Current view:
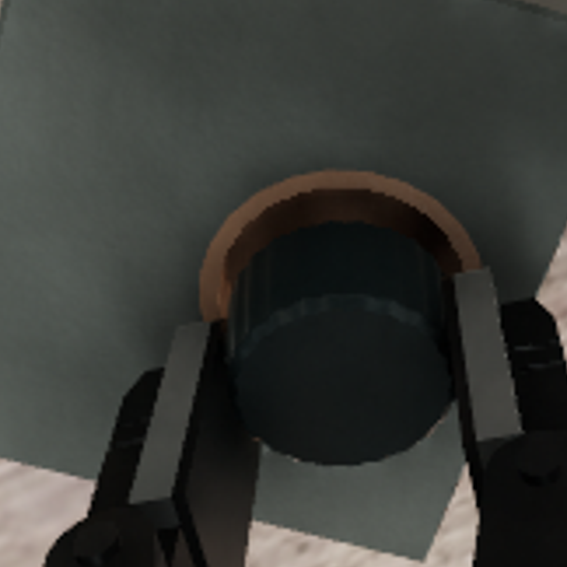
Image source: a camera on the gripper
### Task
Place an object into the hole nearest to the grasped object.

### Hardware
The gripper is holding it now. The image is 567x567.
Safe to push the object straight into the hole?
No. Swing the object's tail end 3° to the left and 8° toward the viewer, pivoting on its leading end. Then push it straight in.
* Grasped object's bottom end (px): (340, 308)
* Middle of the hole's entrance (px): (342, 296)
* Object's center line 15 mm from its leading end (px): (343, 389)
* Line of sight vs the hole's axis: 34°
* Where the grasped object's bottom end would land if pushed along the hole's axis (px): (341, 294)
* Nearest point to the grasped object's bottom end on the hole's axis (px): (341, 310)
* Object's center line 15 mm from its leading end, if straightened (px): (338, 377)
